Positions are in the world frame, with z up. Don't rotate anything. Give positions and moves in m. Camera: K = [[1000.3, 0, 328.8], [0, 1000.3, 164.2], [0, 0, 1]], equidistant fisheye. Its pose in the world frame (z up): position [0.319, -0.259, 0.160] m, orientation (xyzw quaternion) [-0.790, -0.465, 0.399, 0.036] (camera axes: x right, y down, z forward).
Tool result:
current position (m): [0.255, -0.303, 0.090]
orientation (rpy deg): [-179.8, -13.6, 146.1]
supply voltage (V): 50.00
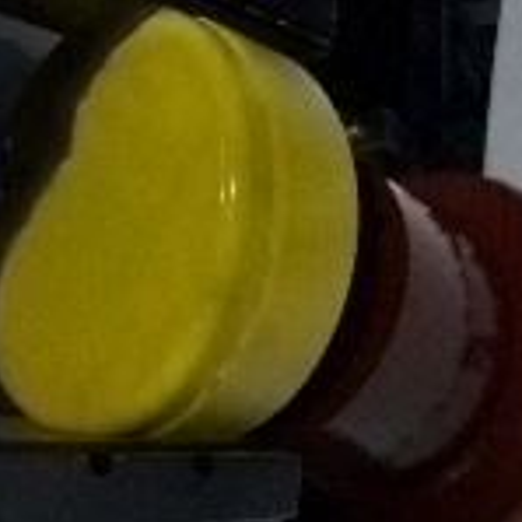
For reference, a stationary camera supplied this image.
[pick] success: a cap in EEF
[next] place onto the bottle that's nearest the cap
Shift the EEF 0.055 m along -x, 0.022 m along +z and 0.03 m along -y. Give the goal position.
[0.200, -0.333, 0.112]
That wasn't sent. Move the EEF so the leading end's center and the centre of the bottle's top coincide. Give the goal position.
[0.259, -0.301, 0.082]
